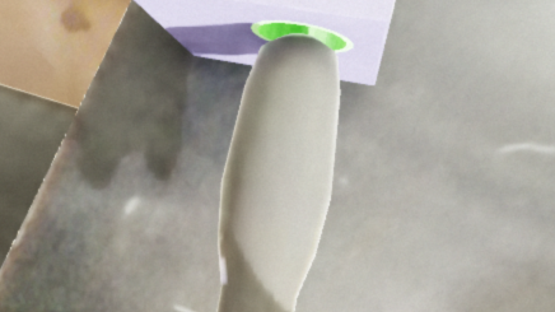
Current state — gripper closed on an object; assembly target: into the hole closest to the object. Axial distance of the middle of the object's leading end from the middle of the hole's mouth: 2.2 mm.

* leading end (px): (301, 43)
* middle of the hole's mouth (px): (301, 37)
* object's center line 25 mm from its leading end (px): (286, 118)
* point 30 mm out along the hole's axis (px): (280, 131)
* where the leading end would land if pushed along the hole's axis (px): (303, 36)
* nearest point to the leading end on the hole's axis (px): (299, 44)
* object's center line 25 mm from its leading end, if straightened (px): (284, 122)
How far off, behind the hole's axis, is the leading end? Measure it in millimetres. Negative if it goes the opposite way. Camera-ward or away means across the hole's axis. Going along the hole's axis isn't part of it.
-2
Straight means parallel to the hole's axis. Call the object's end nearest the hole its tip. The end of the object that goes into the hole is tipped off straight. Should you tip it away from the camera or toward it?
toward
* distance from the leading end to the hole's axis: 2 mm
